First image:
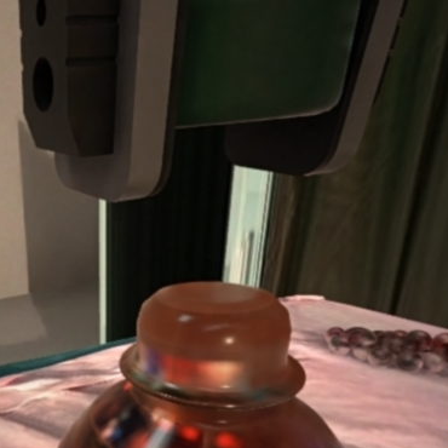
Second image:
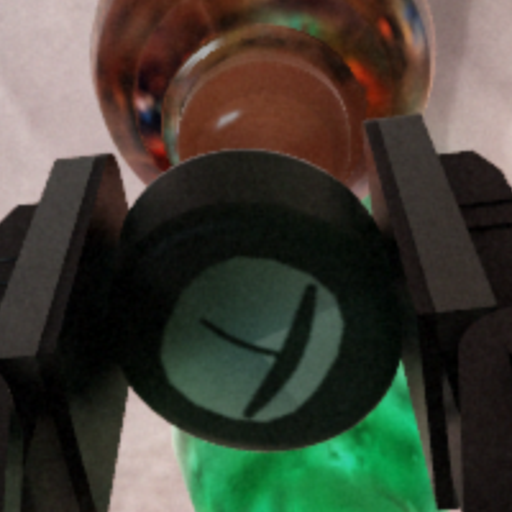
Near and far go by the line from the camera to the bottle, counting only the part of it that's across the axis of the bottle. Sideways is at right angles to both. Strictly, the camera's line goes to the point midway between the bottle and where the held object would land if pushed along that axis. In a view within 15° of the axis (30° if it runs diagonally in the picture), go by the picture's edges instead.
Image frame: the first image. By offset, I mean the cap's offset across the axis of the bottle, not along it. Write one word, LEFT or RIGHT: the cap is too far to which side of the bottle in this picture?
LEFT
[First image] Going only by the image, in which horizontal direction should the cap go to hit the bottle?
Rightward
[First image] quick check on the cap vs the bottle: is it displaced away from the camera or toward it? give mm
toward the camera, 1.7 mm
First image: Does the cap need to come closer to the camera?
No.
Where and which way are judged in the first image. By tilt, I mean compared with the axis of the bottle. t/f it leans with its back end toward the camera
true
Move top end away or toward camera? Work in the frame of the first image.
away
